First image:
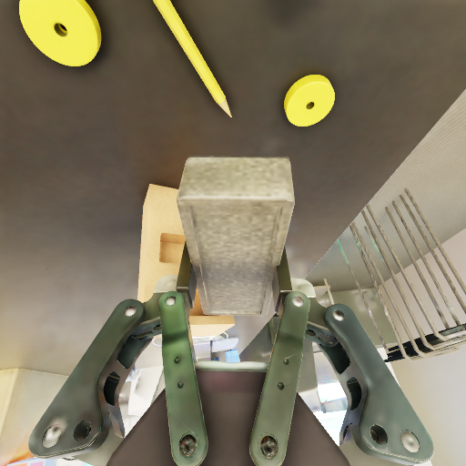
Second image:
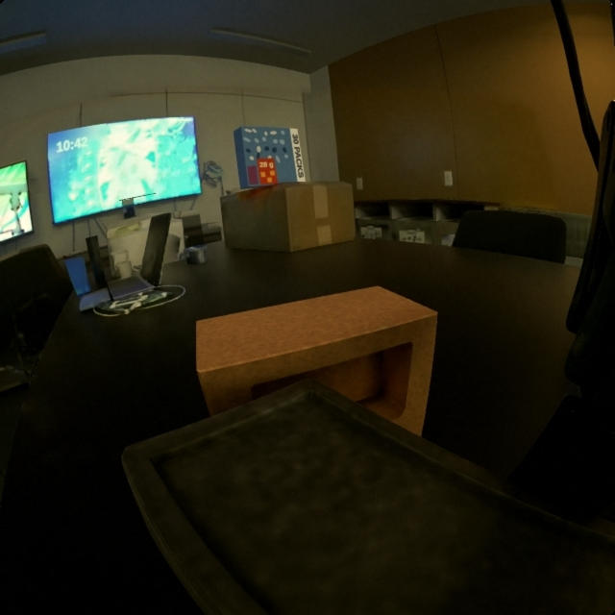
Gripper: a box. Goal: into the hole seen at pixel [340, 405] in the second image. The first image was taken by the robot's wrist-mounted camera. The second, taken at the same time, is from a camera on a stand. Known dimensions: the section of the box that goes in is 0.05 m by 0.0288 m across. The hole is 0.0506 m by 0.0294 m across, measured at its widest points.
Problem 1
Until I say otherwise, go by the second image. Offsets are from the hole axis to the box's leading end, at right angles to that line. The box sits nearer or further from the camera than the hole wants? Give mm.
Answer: Nearer, 12 mm.
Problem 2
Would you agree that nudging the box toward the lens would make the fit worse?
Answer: Yes
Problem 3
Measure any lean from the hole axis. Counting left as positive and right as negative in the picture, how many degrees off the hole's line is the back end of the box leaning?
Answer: -24°
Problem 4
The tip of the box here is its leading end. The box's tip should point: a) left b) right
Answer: b
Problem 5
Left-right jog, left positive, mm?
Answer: -32 mm
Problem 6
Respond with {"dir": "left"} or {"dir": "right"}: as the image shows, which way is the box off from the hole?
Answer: {"dir": "left"}
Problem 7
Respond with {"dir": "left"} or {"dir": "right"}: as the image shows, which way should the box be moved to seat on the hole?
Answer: {"dir": "right"}
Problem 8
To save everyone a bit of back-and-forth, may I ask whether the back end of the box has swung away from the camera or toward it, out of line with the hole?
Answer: Away
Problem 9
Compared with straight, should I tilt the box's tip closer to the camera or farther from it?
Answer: Farther from the camera.
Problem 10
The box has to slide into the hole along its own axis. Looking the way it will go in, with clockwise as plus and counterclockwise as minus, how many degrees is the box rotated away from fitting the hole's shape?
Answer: +10°
